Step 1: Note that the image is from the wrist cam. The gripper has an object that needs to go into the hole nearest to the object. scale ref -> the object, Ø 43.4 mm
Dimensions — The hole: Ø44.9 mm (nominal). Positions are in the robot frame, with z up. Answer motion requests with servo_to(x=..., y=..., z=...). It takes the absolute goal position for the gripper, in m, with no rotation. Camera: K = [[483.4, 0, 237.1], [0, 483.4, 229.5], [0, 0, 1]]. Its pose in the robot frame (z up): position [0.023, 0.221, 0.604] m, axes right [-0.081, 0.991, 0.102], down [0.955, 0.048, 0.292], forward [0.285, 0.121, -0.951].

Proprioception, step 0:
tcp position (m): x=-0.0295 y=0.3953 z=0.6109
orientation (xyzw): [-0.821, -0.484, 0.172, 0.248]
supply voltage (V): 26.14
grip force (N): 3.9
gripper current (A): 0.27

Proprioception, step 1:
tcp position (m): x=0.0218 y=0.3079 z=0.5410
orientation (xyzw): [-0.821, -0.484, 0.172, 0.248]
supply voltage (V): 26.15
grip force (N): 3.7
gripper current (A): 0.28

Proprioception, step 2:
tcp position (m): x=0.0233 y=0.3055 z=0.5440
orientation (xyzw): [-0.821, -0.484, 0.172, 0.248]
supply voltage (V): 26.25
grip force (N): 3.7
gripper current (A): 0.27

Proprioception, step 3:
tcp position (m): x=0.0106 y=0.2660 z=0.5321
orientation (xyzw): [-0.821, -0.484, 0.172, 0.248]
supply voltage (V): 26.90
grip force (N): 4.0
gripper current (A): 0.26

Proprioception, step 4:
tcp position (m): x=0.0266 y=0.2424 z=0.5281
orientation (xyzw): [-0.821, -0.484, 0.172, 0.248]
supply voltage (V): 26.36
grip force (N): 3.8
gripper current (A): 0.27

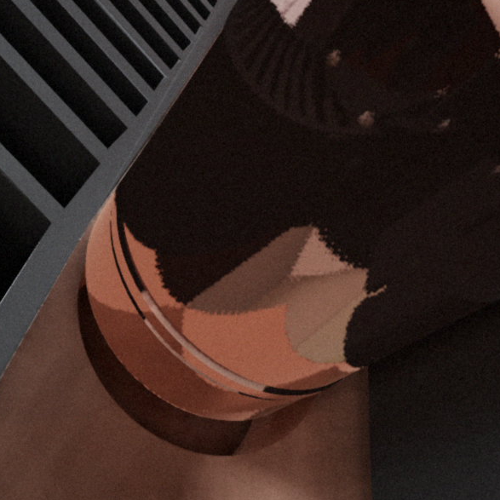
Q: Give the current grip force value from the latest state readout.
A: 3.8 N
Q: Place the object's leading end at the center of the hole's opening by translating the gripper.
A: servo_to(x=0.0306, y=0.2434, z=0.5279)
